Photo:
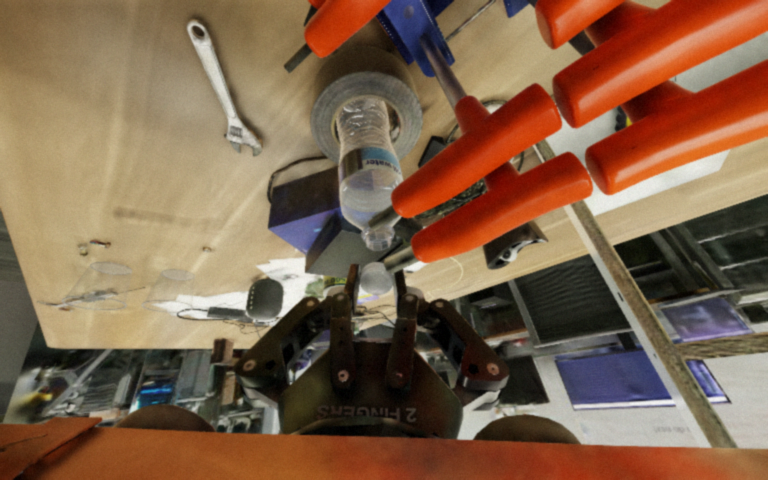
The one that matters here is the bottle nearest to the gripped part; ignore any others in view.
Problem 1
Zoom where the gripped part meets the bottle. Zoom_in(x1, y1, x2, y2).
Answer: zoom_in(330, 210, 430, 310)
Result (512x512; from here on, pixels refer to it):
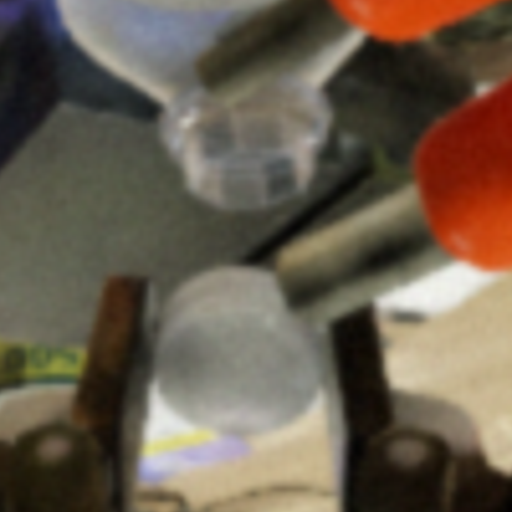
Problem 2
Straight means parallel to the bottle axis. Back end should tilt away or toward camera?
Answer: away
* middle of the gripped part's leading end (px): [240, 333]
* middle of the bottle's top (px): [251, 178]
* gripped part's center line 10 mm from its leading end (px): [238, 376]
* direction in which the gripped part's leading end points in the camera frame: [0.00, -0.56, 0.83]
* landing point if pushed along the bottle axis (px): [225, 186]
